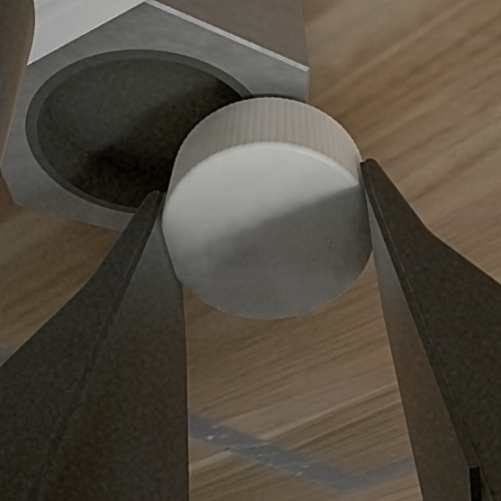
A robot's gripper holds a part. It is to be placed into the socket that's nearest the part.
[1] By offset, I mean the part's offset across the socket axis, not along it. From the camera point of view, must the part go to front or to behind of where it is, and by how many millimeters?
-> To front, 3 mm
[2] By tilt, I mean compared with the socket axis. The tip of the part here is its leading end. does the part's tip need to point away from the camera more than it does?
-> no
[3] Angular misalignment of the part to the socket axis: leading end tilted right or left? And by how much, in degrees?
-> Right, 4 degrees
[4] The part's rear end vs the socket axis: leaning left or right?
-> Left
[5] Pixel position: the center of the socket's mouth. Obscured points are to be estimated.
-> (152, 142)
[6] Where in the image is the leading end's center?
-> (270, 184)
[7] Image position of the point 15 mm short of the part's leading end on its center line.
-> (269, 227)
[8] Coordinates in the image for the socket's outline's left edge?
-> (38, 141)
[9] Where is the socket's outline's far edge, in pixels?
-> (158, 209)
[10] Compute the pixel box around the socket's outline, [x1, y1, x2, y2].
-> [36, 58, 260, 209]
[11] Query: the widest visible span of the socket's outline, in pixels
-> 224 px
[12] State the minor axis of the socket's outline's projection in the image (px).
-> 150 px
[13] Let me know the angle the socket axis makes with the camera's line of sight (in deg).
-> 46 degrees
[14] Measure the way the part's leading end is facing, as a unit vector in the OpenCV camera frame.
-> [-0.08, -0.49, 0.87]
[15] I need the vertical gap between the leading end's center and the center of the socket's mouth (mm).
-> 8 mm
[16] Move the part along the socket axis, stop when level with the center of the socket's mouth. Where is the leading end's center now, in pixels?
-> (268, 154)
